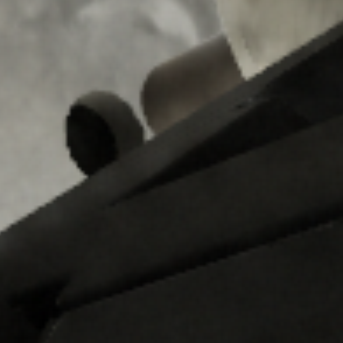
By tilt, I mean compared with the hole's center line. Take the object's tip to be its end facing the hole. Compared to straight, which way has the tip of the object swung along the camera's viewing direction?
Away from the camera
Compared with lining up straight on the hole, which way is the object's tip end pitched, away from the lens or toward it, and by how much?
Away from the lens, 7°
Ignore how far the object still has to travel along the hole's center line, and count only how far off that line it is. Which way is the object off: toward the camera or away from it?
Away from the camera, 4 mm.
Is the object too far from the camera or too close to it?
Too far from the camera, by 4 mm.
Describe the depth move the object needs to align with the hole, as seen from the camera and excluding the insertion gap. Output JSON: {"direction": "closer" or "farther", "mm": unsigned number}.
{"direction": "closer", "mm": 4}
